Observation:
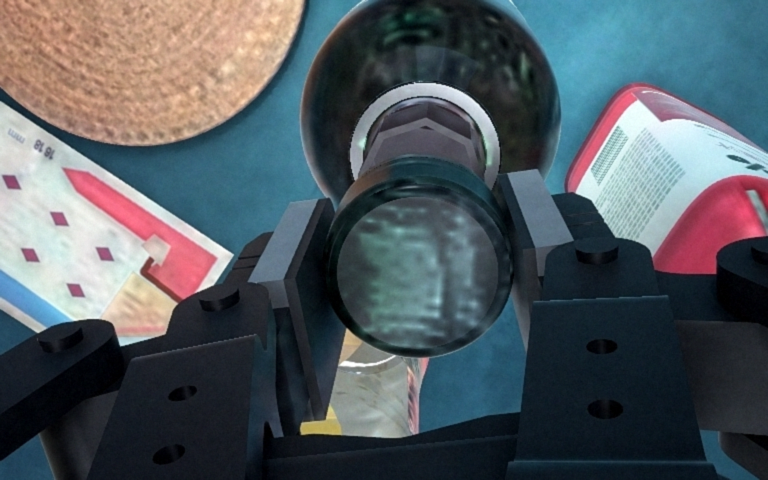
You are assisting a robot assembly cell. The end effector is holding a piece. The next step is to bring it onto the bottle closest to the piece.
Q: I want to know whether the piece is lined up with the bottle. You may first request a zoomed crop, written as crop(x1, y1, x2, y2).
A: crop(230, 60, 560, 390)
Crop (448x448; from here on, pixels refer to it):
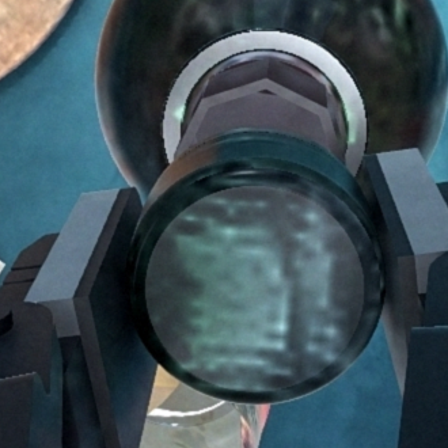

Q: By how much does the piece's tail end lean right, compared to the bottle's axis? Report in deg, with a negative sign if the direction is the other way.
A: 1

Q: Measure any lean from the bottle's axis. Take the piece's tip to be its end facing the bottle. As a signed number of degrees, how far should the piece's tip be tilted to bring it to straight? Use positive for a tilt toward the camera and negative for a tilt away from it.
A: +3°

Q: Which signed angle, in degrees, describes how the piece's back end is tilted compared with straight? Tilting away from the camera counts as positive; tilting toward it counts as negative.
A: -3°

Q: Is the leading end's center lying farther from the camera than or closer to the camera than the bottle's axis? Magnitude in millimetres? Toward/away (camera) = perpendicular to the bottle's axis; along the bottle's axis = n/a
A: 5 mm farther

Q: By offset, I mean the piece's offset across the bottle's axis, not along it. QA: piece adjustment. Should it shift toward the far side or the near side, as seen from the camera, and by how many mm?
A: Near side, 5 mm
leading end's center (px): [256, 240]
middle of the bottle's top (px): [259, 163]
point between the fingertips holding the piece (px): [259, 261]
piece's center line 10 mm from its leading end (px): [255, 266]
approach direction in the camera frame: [0.08, -0.35, 0.93]
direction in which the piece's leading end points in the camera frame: [0.05, -0.30, 0.95]
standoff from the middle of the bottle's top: 18 mm
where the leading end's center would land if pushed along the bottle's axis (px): [261, 196]
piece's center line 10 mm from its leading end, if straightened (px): [253, 270]
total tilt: 4°
